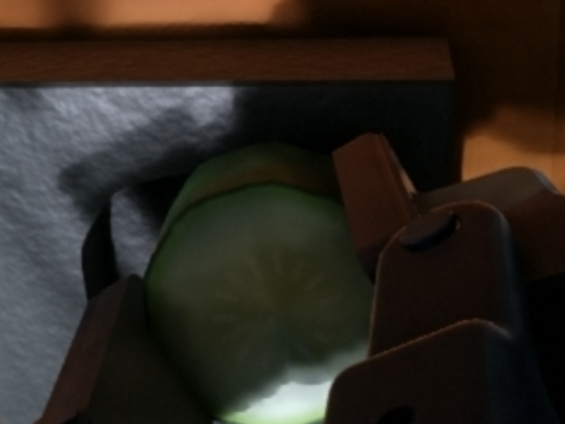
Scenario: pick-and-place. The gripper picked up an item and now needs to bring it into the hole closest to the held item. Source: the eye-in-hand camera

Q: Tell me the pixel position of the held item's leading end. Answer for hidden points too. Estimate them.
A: (277, 258)

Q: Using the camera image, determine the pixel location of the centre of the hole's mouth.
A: (198, 285)

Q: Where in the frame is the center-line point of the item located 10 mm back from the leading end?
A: (276, 284)

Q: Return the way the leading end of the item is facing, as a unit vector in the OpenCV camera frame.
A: [0.03, -0.35, 0.94]

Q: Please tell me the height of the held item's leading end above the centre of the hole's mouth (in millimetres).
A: 7

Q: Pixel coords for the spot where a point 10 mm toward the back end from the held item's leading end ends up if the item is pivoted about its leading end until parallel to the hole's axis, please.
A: (270, 294)

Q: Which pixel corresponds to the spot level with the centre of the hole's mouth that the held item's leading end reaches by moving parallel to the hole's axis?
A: (281, 236)

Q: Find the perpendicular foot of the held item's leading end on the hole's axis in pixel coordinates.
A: (191, 308)

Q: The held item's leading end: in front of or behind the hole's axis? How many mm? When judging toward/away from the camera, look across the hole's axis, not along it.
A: 13 mm in front

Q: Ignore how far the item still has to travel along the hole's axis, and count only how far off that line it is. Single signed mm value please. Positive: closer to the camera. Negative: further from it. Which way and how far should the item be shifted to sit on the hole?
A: -13

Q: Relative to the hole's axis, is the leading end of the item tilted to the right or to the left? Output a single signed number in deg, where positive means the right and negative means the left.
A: -2

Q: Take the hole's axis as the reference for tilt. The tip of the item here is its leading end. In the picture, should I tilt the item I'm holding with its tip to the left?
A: No

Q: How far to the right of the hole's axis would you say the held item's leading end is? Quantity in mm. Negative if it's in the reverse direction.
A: 11

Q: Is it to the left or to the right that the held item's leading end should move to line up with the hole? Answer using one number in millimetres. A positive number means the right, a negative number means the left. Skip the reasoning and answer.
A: -11

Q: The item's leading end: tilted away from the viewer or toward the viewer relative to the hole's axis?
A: away
